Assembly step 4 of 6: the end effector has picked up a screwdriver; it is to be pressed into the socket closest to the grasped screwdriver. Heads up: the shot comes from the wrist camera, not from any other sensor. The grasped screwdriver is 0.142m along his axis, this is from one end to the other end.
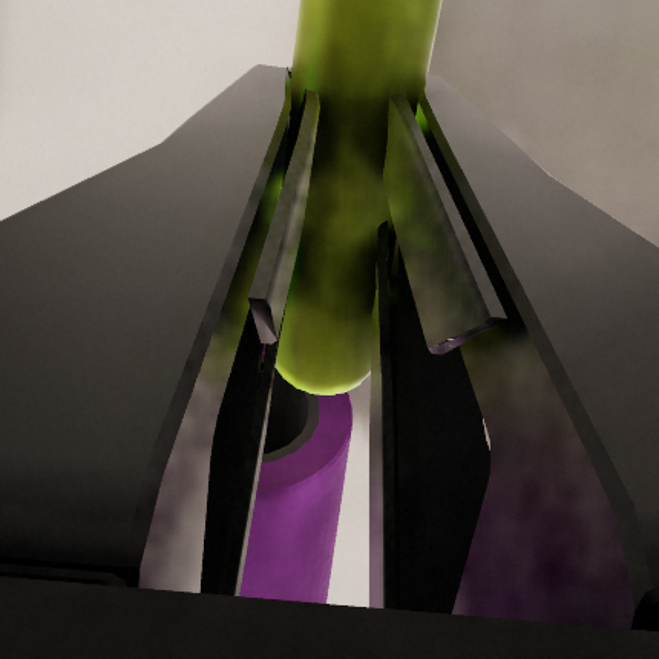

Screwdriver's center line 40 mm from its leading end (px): [361, 50]
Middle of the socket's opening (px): [243, 406]
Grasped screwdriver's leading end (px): [322, 372]
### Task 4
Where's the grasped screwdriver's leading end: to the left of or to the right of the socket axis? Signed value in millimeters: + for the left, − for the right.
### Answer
-8.8
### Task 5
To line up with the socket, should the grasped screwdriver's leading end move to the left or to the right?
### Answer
Left
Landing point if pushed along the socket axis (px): [307, 488]
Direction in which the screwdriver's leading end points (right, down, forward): [-0.12, 0.87, 0.48]
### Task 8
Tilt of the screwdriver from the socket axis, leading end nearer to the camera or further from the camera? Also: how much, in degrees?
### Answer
Further, 0.4°
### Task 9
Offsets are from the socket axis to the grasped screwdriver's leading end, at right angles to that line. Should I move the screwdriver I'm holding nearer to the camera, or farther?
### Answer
I should move it farther.
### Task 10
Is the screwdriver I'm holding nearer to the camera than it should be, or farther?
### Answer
It's nearer than it should be.
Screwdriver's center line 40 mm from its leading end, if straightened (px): [362, 49]
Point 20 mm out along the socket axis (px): [253, 280]
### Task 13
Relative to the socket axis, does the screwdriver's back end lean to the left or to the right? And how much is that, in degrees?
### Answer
Left, 0.1°
